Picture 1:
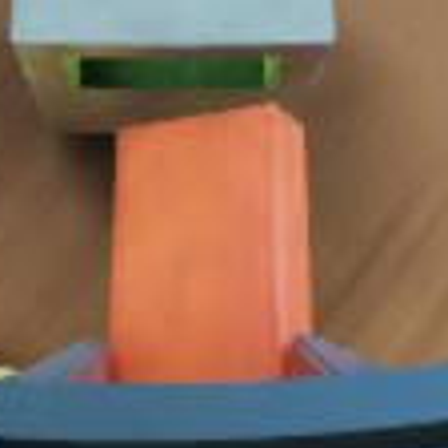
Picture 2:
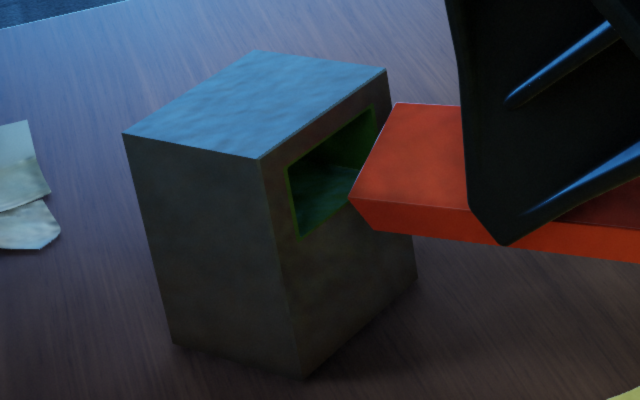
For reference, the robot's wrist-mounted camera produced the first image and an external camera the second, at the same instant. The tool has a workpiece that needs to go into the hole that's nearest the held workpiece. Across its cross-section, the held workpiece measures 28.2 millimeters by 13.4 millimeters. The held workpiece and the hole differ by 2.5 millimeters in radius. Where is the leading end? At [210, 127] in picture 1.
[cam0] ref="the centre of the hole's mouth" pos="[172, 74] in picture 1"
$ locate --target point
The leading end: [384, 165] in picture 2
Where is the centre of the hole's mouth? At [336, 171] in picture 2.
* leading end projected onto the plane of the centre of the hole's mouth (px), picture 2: [351, 159]

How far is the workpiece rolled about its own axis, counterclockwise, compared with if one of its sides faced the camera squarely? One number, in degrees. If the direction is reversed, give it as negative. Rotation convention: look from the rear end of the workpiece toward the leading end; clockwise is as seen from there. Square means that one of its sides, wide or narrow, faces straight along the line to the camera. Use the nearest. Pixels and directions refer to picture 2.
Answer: -33

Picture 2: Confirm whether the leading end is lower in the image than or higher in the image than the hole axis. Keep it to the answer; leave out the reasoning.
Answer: higher
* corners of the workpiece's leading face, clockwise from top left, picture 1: [116, 127], [273, 101], [304, 125], [154, 150]

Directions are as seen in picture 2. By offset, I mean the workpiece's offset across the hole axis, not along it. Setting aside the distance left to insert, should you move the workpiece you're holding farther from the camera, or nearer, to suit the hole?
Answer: Nearer
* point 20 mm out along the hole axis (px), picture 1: [171, 189]
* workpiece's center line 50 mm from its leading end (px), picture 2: [568, 182]

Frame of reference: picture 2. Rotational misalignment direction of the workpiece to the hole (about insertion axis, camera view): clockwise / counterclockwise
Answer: counterclockwise

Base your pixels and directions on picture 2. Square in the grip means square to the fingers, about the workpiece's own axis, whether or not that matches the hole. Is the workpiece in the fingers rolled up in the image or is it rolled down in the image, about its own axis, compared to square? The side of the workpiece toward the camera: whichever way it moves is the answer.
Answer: down
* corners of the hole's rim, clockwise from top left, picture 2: [286, 168], [370, 107], [381, 174], [300, 238]

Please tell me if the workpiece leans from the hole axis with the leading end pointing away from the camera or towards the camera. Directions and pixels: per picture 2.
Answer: away

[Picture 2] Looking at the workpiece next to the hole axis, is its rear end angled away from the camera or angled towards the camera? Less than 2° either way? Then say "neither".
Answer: towards
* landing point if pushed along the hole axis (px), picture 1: [209, 74]
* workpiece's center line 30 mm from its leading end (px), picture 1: [210, 304]
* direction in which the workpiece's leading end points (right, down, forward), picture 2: [-0.76, -0.09, 0.64]

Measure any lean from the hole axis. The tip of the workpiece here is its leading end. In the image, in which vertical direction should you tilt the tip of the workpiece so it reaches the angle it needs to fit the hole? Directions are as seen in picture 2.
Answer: Up

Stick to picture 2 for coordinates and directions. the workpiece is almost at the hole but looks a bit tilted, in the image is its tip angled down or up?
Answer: its tip is angled down.
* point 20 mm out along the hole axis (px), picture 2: [405, 185]
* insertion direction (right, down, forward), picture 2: [-0.79, -0.16, 0.59]
